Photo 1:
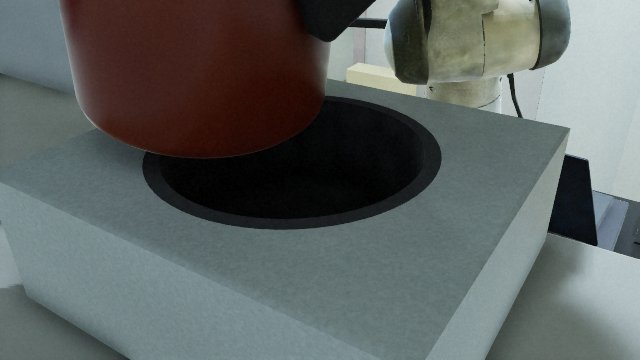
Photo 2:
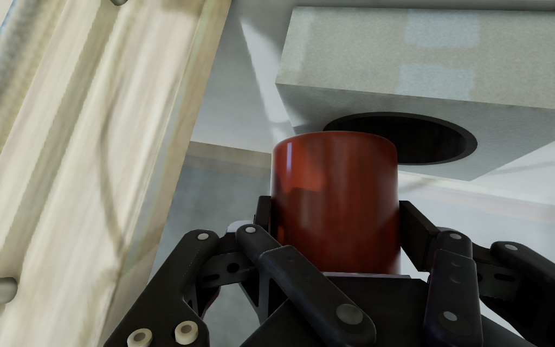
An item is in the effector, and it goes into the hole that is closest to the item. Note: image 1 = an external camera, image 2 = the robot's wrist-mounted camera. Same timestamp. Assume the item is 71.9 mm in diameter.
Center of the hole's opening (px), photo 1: [293, 146]
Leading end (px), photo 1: [205, 95]
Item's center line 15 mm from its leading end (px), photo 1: [204, 49]
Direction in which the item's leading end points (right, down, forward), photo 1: [-0.10, 0.78, 0.61]
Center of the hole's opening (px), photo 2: [391, 143]
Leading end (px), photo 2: [331, 147]
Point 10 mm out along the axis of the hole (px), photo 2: [389, 160]
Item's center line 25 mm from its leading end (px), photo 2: [331, 188]
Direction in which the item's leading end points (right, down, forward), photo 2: [0.04, -0.98, 0.17]
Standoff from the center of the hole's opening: 8.1 mm
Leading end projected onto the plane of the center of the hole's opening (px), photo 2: [334, 135]
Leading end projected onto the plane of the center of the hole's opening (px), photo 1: [208, 119]

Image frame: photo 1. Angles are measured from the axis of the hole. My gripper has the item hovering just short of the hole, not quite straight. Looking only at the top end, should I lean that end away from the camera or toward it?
Away from the camera.

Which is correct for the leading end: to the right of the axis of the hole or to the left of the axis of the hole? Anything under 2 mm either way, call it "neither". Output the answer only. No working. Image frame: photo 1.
Left

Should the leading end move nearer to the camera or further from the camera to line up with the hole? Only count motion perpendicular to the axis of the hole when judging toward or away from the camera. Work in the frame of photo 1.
Nearer

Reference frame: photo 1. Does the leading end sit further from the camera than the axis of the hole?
Yes

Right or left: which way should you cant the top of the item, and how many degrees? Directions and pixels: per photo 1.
Left, 5 degrees

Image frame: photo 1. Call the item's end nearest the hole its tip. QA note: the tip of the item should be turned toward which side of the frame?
Right

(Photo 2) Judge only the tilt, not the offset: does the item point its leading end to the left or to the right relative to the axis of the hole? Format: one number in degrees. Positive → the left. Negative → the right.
10

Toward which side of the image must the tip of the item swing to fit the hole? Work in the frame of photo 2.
Right
